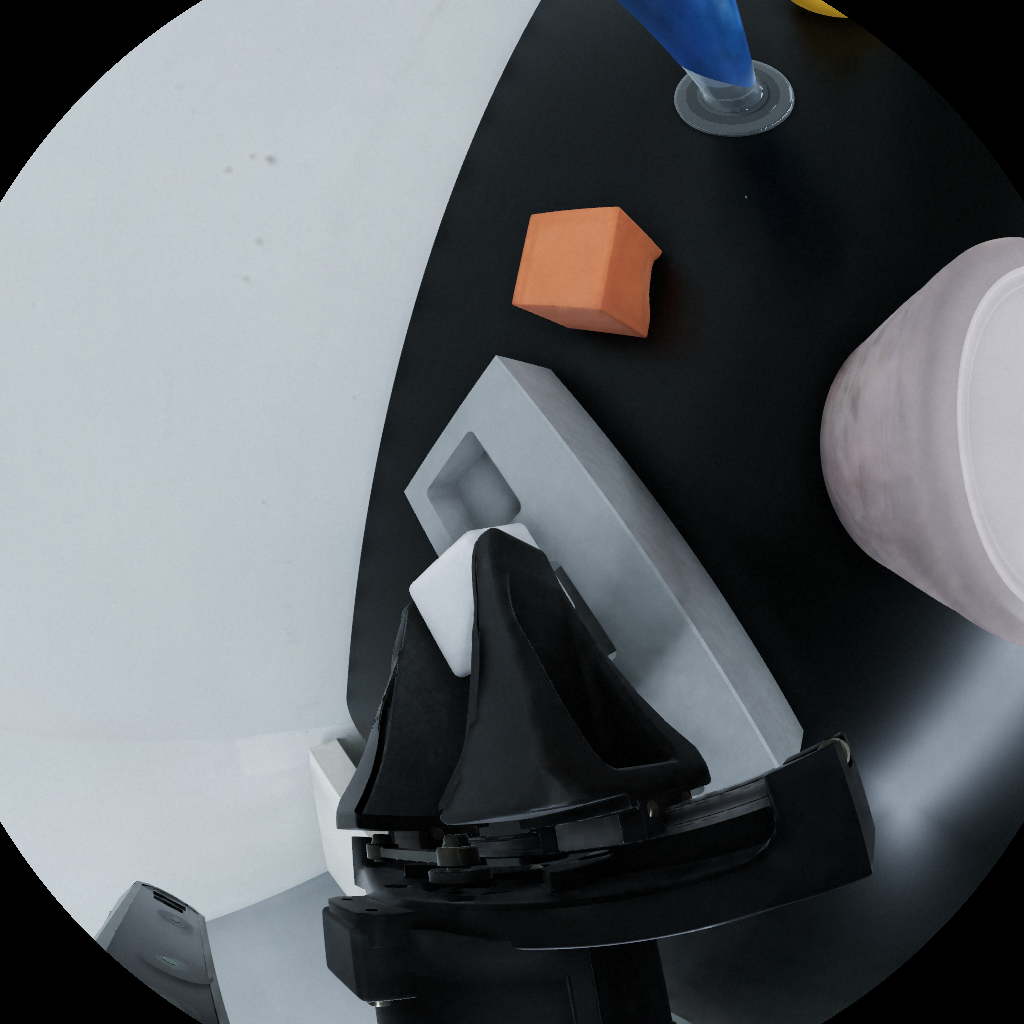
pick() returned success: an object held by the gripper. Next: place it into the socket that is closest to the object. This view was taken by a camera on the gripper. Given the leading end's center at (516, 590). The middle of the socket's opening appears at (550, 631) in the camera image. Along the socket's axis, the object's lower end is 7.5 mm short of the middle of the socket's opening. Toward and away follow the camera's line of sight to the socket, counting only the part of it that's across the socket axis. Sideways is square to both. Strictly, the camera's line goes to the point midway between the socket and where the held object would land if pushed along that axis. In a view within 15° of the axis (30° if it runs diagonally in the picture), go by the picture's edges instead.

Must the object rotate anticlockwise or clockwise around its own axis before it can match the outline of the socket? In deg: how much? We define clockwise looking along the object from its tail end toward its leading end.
Anticlockwise, 2 degrees

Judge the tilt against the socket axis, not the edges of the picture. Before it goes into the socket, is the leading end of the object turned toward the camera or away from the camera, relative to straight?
away

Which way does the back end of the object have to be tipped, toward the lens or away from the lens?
Away from the lens

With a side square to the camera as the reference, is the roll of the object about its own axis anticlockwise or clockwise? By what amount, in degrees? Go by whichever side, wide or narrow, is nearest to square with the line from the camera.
Anticlockwise, 12 degrees

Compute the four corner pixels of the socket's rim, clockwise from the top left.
(492, 610), (555, 556), (620, 655), (544, 694)

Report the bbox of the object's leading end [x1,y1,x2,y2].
[464, 520, 579, 651]

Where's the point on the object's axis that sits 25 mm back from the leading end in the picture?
(465, 609)

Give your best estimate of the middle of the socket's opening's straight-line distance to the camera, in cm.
14.0 cm

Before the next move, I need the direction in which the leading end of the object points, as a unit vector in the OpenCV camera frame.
[0.58, -0.06, 0.81]

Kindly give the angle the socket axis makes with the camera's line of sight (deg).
42 degrees

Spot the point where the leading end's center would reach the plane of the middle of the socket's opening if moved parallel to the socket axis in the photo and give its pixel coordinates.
(531, 584)
